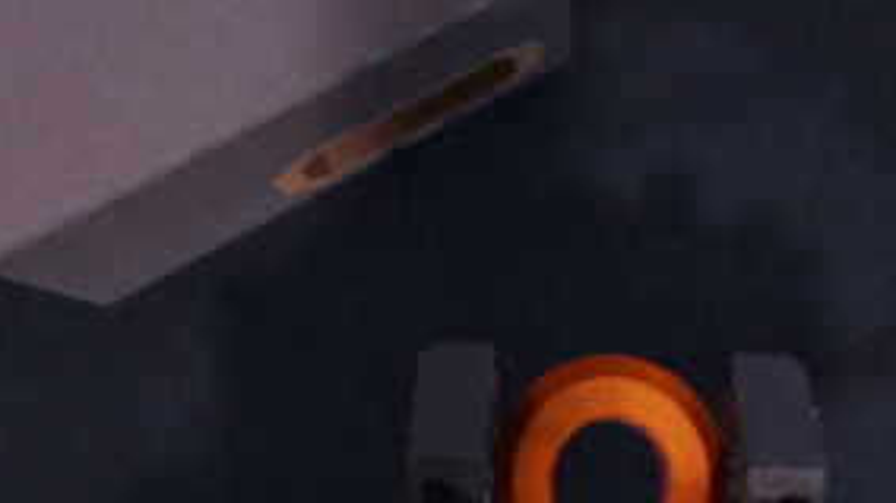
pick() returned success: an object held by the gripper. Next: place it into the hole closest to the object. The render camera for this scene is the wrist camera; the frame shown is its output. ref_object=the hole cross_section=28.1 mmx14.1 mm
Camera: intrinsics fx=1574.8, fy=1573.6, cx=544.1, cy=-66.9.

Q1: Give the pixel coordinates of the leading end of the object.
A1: (552, 370)
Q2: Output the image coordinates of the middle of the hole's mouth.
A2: (412, 118)
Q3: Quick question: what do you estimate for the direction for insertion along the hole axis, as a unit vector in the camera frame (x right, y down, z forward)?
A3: [-0.48, -0.84, 0.27]
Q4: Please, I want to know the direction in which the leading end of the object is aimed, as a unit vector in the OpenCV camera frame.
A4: [-0.47, -0.84, 0.27]
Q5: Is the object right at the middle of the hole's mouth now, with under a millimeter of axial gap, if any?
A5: no
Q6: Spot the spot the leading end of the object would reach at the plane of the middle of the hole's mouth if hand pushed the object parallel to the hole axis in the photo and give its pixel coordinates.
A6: (420, 119)
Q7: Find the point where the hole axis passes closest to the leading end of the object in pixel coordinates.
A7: (545, 374)
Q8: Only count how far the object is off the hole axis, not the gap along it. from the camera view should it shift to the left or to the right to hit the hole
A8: to the left
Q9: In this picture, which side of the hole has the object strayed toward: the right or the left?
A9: It has strayed toward the right.
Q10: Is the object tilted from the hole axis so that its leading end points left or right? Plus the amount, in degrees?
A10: 0°
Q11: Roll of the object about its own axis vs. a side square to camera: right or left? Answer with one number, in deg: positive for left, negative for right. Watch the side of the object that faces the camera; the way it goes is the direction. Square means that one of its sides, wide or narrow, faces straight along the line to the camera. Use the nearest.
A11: -2
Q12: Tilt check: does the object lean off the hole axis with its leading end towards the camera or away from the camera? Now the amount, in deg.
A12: 0°
